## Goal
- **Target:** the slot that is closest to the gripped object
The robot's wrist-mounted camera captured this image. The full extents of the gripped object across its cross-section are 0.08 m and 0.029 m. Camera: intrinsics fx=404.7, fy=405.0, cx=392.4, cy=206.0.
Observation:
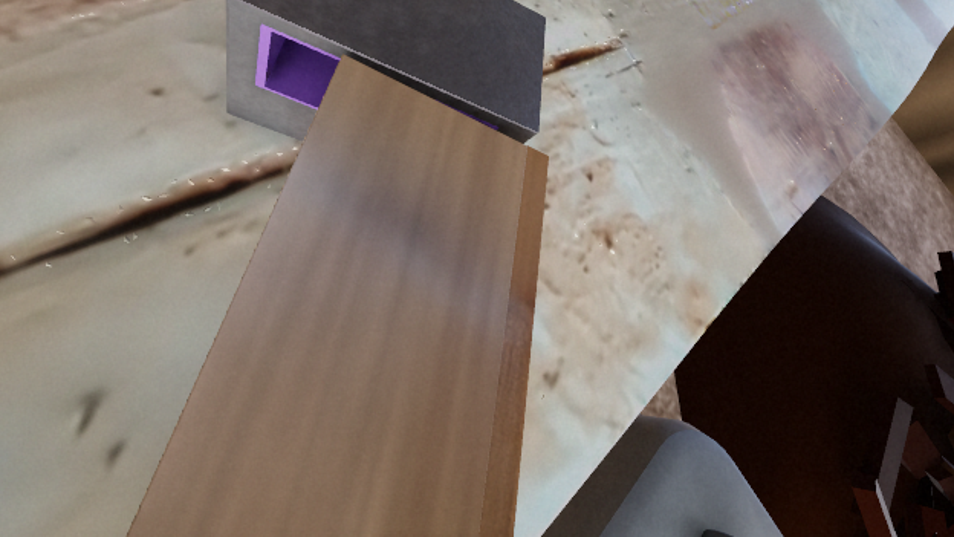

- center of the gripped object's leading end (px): x=433, y=130
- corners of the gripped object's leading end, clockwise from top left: x=342, y=52, x=549, y=156, x=501, y=187, x=323, y=105
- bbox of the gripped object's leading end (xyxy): [323, 52, 549, 187]
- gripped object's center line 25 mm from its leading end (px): x=418, y=186
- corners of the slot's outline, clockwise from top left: x=271, y=31, x=489, y=125, x=450, y=160, x=264, y=86
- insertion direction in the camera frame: [0.20, -0.89, 0.42]
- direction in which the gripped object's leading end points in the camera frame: [0.25, -0.85, 0.46]
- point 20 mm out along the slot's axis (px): x=362, y=150
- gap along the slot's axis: 5 mm
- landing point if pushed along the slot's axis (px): x=435, y=119

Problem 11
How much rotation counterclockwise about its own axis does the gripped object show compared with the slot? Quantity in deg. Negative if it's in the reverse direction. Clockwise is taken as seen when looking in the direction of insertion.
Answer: 0.0

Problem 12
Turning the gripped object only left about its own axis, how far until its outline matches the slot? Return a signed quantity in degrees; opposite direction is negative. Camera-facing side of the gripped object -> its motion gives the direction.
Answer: 0.0

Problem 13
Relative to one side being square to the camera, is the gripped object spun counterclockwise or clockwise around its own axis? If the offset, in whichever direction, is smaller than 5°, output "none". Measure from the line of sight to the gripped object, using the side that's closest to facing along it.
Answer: clockwise

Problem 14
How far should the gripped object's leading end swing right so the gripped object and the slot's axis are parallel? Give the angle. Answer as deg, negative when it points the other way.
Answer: -3.3

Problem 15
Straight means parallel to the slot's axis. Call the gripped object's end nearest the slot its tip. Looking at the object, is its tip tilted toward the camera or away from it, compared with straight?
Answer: away

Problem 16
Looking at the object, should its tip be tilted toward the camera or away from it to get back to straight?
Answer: toward
